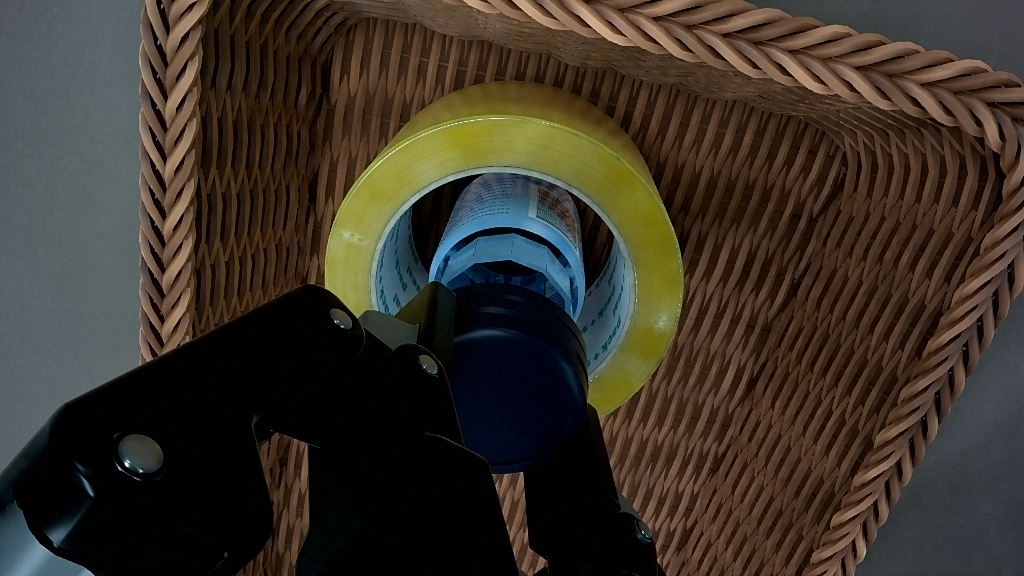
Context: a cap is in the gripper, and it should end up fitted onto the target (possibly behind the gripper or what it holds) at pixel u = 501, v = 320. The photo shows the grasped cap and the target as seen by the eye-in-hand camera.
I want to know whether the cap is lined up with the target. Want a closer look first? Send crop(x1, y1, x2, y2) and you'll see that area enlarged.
crop(340, 200, 680, 540)
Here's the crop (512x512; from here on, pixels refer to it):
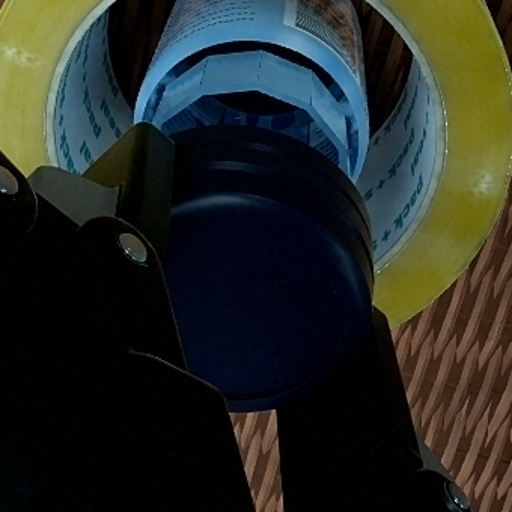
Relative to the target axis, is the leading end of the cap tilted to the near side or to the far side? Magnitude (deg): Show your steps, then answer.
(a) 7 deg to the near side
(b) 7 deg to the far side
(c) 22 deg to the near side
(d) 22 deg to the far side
If it were straight, the cap would be seen about 31° from end-on
It's seen about 38° from end-on
Its tail end leans 38 - 31 = 7° to the far side, so its leading end points to the near side
=> a
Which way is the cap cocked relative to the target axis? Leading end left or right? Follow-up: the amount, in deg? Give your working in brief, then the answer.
Leading end at (236, 236)
20 mm back along its center line: (224, 317)
If it were straight, that would be at (226, 303)
The difference has a component of 0.7 px left
At about 6.6 px/mm, that's 0.7 / 6.6 = 0.1 mm
Its tail end leans asin(0.1 / 20) = 0° that way
=> 0 deg
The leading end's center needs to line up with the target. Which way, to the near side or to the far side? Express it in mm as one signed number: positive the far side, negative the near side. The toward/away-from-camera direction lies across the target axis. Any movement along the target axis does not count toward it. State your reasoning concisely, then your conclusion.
Leading end at (236, 236), target at (243, 182)
Gap along the axis ≈ 19.2 mm
Pushed straight on, it lands at (244, 182)
Its miss has a component of 0.6 px to the far side
Scale that way ≈ 4.82 px/mm
Offset = 0.6 / 4.82 = 0.1 mm
=> -0.1
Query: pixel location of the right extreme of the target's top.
(350, 198)
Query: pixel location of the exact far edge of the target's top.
(229, 273)
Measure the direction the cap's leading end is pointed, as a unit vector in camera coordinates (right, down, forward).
[0.08, -0.54, 0.84]
